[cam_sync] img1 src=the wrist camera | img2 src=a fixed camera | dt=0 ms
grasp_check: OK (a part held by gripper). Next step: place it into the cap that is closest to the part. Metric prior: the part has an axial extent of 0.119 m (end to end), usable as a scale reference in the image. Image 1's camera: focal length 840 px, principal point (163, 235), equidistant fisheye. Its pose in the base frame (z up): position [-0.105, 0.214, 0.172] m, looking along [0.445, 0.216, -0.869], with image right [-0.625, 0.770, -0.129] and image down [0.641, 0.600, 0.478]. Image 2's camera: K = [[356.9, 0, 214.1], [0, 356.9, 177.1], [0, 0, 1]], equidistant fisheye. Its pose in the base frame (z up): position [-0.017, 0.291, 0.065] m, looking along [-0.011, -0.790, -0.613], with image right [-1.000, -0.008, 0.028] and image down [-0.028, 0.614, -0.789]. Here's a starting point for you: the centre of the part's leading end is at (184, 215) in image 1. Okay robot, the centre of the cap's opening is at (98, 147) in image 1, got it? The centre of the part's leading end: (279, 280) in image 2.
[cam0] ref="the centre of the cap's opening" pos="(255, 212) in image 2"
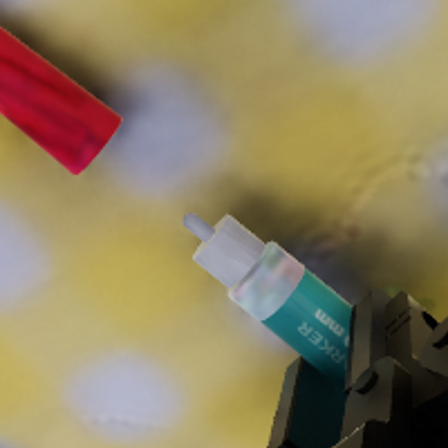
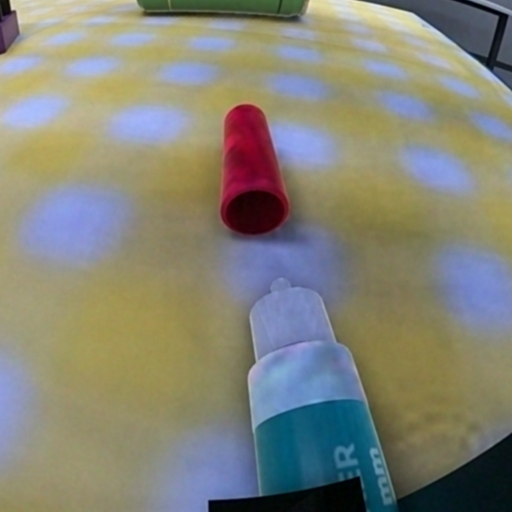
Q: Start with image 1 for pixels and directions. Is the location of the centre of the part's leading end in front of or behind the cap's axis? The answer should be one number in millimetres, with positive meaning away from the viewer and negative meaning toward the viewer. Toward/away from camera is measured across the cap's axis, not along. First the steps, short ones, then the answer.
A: Image 1: leading end at (184, 215), cap at (98, 147)
Image 2: leading end at (279, 280), cap at (255, 212)
Let g be the gap along the axis, d the offset away from image 1's camera, and s the offset downward in image 1
s ≈ 0.1 mm
In image 1 it looks 23.3 mm out along the axis: 1.0 g - 0.09 d = 23.3
In image 2 it looks 12.7 mm out along the axis: 0.69 g + 0.59 d - 0.42 s = 12.7
Solving: g = 22.8 mm, d = -5.1 mm
Final answer: -5.1
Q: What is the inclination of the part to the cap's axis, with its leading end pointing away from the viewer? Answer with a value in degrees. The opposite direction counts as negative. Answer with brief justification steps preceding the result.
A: Leading end at (184, 215)
30 mm back along its center line: (290, 301)
If it were straight, that would be at (286, 296)
The difference has a component of 7.1 px toward the viewer
At about 1.68 px/mm, that's 7.1 / 1.68 = 4.2 mm
Its tail end leans asin(4.2 / 30) = 8° that way, so its leading end points away from the viewer
Final answer: 8
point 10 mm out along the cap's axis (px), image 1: (134, 175)
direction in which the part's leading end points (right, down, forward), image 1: [-0.78, -0.62, -0.08]
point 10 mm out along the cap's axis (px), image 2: (258, 245)
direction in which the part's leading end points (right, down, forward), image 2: [-0.05, -0.50, 0.86]
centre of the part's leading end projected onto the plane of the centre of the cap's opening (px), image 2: (266, 197)
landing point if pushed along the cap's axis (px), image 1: (100, 149)
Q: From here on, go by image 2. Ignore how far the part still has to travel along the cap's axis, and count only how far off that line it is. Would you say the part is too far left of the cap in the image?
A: No
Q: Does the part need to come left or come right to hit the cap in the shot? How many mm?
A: Left, 3.2 mm
